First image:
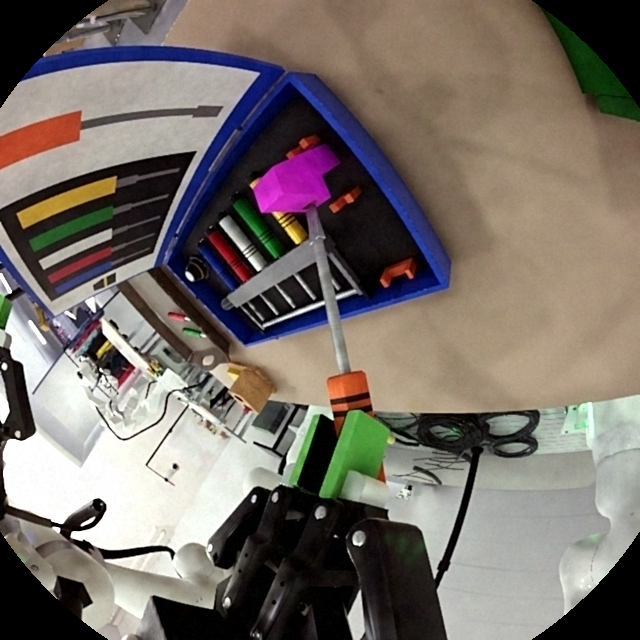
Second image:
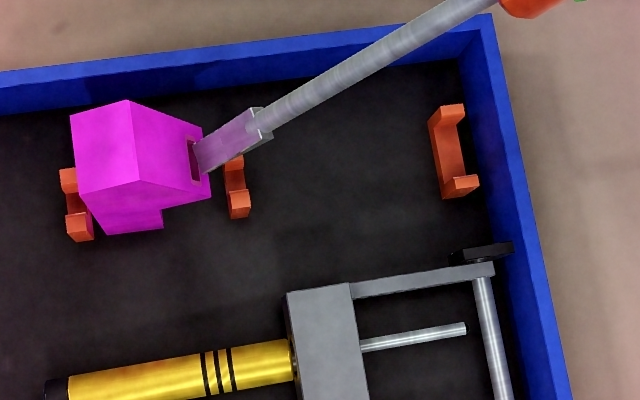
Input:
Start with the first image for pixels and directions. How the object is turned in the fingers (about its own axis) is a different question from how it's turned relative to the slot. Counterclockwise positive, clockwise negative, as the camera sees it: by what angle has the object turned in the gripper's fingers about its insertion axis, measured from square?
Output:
7°

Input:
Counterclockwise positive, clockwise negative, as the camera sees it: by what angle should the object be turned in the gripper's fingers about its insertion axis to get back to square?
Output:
-7°

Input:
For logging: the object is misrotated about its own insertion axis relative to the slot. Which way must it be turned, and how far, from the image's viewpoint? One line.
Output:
clockwise 7 degrees

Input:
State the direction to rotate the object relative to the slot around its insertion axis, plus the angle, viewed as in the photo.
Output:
clockwise, 7°

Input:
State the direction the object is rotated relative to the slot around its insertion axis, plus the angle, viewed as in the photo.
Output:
counterclockwise, 7°

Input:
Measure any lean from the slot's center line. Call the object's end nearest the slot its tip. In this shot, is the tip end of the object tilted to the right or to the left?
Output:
It's tilted to the right.

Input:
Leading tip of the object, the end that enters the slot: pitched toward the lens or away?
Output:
Away

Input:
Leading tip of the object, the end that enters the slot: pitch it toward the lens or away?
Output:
Toward the lens

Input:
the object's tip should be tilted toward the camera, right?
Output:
yes
